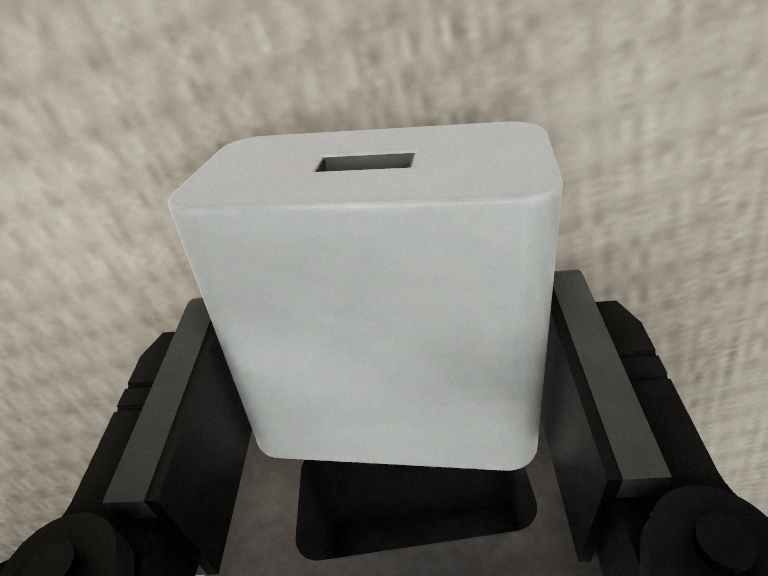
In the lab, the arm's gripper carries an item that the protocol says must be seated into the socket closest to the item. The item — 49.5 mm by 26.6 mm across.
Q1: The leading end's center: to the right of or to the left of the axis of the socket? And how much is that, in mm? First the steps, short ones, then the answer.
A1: Leading end at (402, 460), socket at (410, 484)
Gap along the axis ≈ 11.3 mm
Pushed straight in, it lands at (409, 492)
Its miss has a component of 2.5 px to the left
Scale that way ≈ 4.53 px/mm
Offset = 2.5 / 4.53 = 0.6 mm
=> 0.6 mm left
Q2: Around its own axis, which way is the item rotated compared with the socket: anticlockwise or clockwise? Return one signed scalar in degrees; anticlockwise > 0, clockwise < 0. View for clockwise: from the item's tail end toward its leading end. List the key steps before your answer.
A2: Across its leading end, its midline runs from (368, 458) to (436, 462)
Matched to the socket, that would run from (368, 464) to (436, 456)
So it's rolled about 12° clockwise
=> -12
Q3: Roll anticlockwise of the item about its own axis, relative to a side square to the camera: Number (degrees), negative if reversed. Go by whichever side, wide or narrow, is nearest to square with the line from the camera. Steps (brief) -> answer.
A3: Across its leading end, its midline runs from (368, 458) to (436, 462)
Square to the camera, that would run from (368, 465) to (436, 455)
So it's rolled about 13° clockwise
=> -13
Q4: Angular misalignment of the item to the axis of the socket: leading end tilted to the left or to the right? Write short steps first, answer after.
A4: Leading end at (402, 460)
50 mm back along its center line: (374, 254)
If it were straight, that would be at (355, 257)
The difference has a component of 19.3 px to the right
At about 6.57 px/mm, that's 19.3 / 6.57 = 2.9 mm
Its tail end leans asin(2.9 / 50) = 3° that way, so its leading end points to the left
=> Left
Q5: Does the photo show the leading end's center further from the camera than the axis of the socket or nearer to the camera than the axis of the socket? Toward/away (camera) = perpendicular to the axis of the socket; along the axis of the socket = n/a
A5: Nearer
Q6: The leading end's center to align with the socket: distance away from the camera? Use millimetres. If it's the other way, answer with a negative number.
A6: 1.9
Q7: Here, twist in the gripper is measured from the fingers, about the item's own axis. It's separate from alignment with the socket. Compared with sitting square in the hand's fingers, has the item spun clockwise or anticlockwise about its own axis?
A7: Clockwise
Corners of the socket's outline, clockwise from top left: (302, 450), (508, 417), (544, 526), (293, 564)
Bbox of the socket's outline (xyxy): [293, 417, 544, 564]
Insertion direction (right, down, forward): [0.16, 0.81, 0.57]
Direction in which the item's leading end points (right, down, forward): [0.10, 0.82, 0.57]
